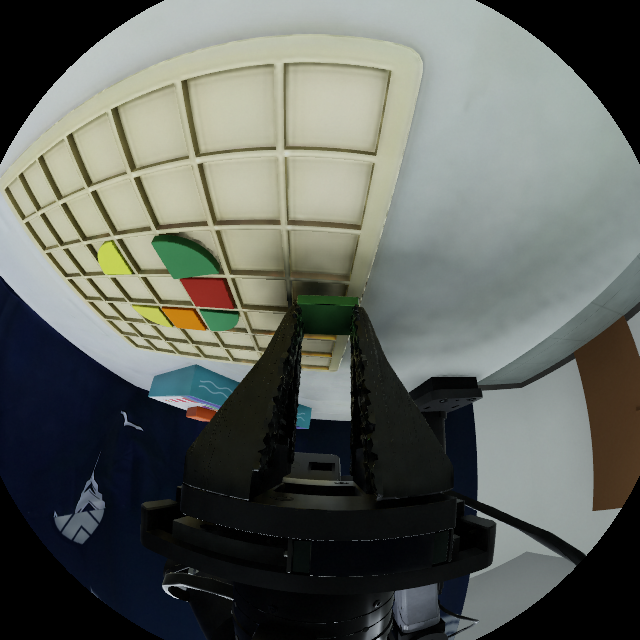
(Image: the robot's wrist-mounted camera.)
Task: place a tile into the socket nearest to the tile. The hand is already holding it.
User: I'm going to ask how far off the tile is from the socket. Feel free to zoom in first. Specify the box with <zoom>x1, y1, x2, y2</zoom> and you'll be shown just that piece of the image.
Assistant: <zoom>270, 230, 400, 360</zoom>
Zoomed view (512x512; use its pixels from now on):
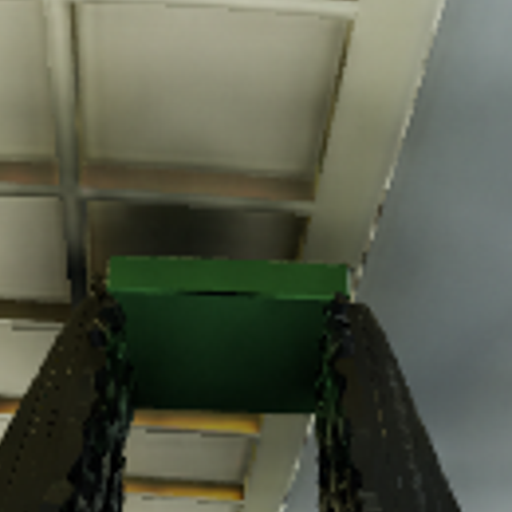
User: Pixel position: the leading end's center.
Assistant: (225,325)
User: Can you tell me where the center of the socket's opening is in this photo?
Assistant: (190,274)
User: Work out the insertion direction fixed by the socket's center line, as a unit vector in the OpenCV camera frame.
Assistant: [0.06, -0.85, 0.52]
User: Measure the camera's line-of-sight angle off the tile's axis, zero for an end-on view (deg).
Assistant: 56 degrees
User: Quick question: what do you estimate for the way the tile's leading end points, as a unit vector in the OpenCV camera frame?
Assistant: [0.05, -0.85, 0.53]
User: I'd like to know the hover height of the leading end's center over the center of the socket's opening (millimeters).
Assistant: 11 mm
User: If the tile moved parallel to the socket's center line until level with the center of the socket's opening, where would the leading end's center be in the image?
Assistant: (229,252)
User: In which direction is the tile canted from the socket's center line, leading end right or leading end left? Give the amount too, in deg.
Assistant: Left, 1 degree
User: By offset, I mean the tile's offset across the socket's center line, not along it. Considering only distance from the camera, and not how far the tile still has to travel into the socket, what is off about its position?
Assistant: It is too close to the camera
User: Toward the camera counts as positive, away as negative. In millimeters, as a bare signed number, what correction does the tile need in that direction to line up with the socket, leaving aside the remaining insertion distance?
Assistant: -5
